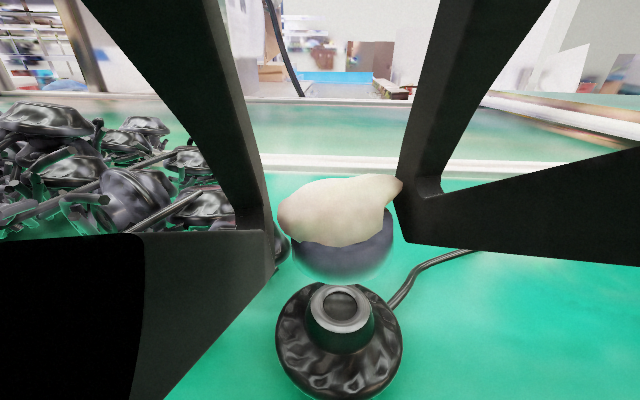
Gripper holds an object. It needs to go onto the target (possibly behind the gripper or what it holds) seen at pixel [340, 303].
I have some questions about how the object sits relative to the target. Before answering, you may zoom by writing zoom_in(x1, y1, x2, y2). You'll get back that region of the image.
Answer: zoom_in(230, 100, 490, 360)
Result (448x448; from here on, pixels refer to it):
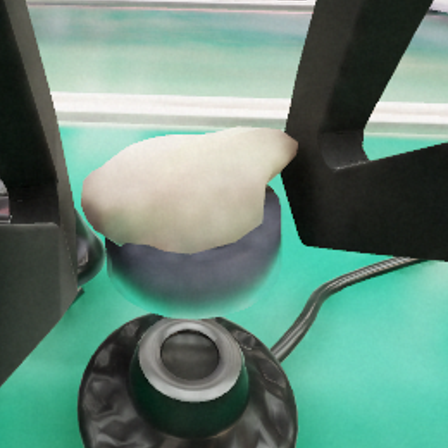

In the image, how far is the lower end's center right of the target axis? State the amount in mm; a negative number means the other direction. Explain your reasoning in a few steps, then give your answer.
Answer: Lower end at (192, 255), target at (190, 351)
Gap along the axis ≈ 22.9 mm
Pushed straight on, it lands at (184, 360)
Its miss has a component of 5.1 px left
Scale that way ≈ 5.82 px/mm
Offset = 5.1 / 5.82 = 0.9 mm
Answer: -0.9

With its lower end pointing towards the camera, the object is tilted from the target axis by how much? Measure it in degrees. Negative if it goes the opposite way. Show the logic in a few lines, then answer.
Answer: If it were straight, the object would be seen about 50° from end-on
It's seen about 53° from end-on
Its top leans 53 - 50 = 3° away from the camera, so its lower end points towards the camera
Answer: 3

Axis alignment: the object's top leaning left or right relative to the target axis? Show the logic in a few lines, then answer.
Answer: Lower end at (192, 255)
10 mm back along its center line: (189, 195)
If it were straight, that would be at (197, 197)
The difference has a component of 7.3 px left
At about 7.45 px/mm, that's 7.3 / 7.45 = 1.0 mm
Its top leans asin(1.0 / 10) = 6° that way, so its lower end points right
Answer: Left

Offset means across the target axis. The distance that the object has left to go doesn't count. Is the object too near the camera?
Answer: Yes

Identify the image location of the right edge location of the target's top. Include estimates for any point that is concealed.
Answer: (244, 358)

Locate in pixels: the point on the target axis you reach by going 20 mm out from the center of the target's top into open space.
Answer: (197, 263)

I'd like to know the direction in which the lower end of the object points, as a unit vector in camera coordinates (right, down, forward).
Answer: [0.07, 0.90, 0.44]

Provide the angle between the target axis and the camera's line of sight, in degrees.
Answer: 39 deg

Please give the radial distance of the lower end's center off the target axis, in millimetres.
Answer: 2.1 mm
